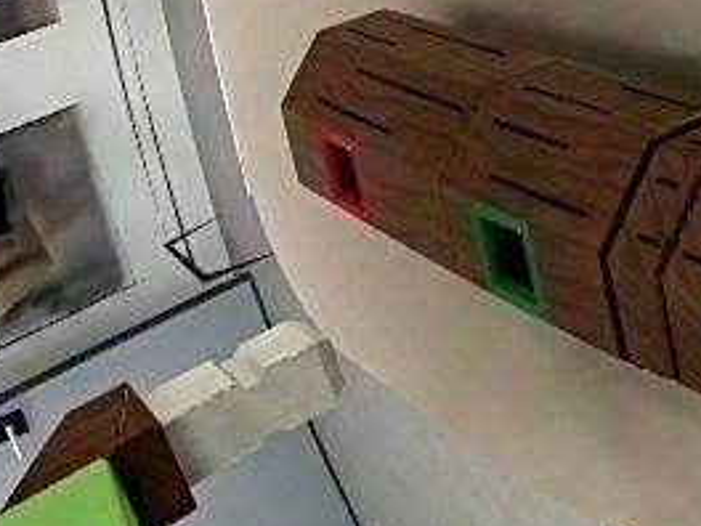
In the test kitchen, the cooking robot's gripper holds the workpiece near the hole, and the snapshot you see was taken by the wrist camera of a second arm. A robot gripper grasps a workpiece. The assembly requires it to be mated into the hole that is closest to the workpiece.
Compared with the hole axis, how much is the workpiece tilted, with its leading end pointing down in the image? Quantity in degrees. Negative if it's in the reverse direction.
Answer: 0
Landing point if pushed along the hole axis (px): (510, 257)
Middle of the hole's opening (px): (506, 259)
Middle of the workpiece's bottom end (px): (327, 353)
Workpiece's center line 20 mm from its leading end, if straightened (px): (230, 405)
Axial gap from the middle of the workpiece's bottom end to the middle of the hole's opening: 41 mm
